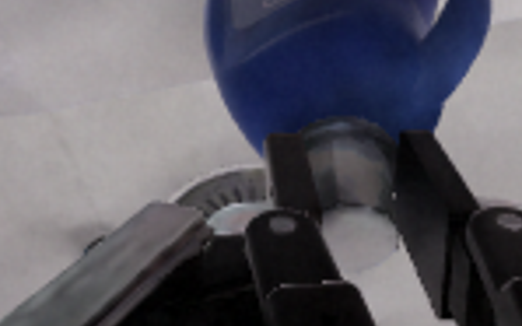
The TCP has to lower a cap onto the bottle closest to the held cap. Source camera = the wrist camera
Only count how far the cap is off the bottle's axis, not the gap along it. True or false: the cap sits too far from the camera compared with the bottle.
True

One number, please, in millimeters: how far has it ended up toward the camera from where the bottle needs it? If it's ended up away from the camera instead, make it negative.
-1.8 mm

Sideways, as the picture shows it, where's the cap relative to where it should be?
Too far left
